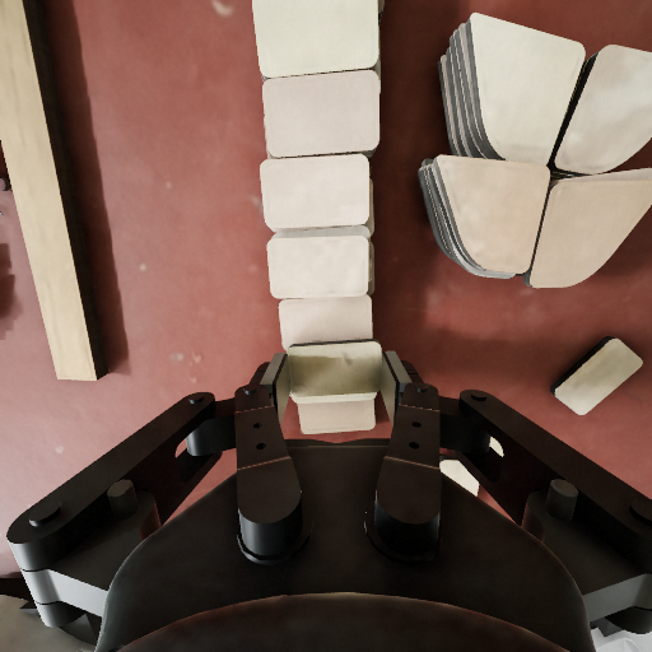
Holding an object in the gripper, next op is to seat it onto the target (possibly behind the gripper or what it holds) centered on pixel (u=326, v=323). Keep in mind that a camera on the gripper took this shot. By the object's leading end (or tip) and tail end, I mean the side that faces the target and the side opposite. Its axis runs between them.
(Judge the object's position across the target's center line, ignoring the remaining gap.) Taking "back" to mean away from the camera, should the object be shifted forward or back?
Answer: forward

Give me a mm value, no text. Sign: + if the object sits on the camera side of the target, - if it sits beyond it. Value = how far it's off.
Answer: -22

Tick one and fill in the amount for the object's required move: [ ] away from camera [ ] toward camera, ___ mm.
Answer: Toward camera, 22 mm

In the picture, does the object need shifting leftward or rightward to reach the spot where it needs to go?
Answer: It needs shifting leftward.

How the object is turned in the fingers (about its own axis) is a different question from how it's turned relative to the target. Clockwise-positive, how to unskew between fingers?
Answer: +3°
